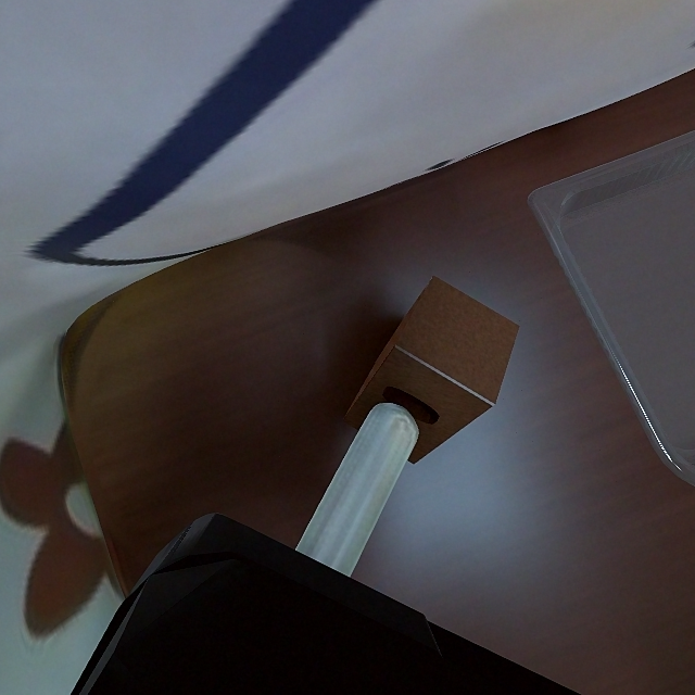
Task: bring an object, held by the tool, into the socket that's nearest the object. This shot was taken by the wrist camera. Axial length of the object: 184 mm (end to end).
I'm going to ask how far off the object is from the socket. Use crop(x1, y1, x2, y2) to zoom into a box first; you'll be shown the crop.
crop(250, 320, 540, 610)
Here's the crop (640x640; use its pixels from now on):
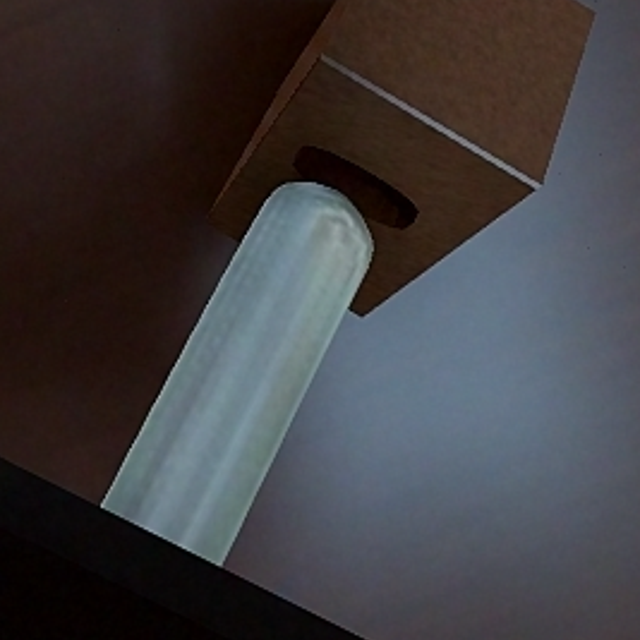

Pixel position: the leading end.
(335, 198)

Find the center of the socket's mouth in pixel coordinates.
(354, 188)

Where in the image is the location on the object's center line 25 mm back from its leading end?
(266, 328)

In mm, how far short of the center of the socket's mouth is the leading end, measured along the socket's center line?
3.1 mm

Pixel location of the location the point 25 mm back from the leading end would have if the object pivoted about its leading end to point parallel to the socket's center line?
(267, 341)

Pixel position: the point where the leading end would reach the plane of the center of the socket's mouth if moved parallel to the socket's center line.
(342, 182)

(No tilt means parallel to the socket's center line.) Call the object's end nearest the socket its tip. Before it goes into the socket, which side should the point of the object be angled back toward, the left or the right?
It should be angled back toward the left.

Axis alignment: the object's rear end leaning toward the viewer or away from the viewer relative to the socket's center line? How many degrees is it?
7° toward

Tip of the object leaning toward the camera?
No
